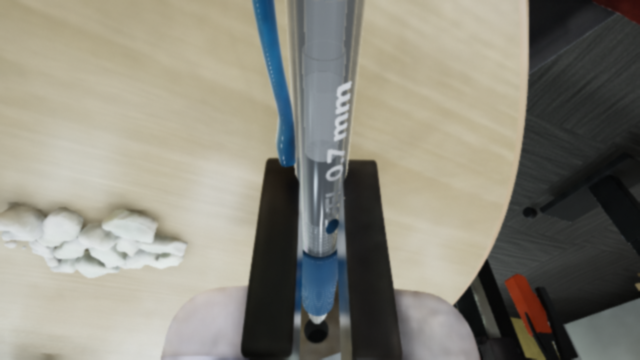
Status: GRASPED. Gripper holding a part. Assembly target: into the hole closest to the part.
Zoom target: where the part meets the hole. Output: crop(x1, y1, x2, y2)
crop(270, 260, 370, 360)
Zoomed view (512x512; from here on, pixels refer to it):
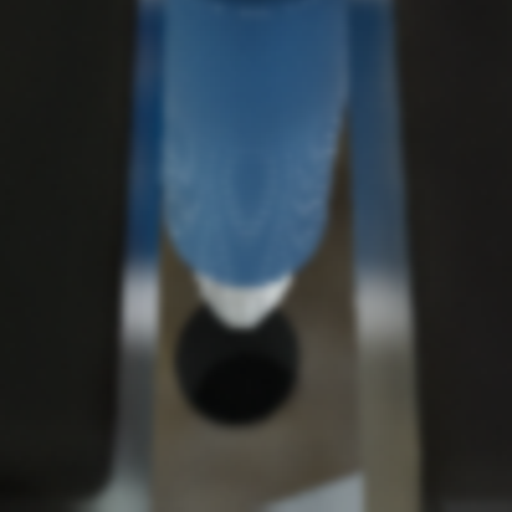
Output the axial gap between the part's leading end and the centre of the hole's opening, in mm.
3 mm
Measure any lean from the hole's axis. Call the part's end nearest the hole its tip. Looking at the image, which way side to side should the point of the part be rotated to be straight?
Right
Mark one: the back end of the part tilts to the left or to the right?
right
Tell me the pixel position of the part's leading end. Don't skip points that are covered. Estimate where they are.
(242, 302)
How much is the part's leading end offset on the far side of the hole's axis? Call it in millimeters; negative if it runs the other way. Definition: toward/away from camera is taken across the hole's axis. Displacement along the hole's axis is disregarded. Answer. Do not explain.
3
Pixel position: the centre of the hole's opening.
(237, 358)
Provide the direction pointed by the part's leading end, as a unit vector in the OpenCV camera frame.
[-0.01, 0.66, 0.75]
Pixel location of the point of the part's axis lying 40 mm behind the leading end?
(243, 57)
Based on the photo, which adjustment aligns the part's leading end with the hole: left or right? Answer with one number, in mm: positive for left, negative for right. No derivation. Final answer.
1
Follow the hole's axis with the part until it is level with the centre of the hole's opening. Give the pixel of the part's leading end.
(244, 314)
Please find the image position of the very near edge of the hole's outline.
(248, 424)
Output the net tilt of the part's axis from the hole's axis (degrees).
3.4°
